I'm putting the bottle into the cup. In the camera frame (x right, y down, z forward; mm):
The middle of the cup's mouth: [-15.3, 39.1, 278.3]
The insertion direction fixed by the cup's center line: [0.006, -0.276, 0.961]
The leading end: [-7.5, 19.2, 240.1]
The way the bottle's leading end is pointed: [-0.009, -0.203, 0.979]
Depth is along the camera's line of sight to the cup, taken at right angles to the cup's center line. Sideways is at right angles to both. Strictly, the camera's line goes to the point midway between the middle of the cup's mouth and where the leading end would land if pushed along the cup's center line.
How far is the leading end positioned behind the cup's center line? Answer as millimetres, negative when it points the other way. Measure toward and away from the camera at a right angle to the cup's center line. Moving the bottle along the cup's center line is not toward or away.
-30
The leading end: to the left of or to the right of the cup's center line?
Right
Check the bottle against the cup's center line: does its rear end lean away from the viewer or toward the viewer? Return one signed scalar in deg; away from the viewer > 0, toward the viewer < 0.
-4
